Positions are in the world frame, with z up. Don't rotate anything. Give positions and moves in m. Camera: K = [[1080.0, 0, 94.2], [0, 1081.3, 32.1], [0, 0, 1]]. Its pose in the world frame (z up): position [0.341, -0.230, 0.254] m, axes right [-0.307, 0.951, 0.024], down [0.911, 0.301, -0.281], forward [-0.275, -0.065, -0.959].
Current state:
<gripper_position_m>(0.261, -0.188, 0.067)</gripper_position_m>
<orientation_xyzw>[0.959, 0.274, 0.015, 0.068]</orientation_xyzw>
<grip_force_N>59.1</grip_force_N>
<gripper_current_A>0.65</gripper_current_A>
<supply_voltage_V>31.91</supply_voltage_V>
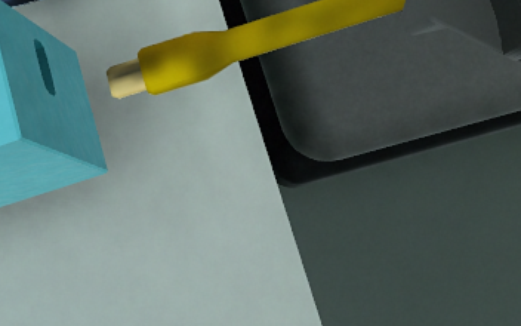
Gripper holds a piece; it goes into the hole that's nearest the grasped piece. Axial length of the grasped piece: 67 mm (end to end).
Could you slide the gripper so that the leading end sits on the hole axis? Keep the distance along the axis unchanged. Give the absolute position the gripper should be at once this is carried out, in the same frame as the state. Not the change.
(0.254, -0.192, 0.065)

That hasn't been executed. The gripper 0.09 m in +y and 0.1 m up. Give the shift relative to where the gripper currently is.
(0.000, 0.090, 0.100)
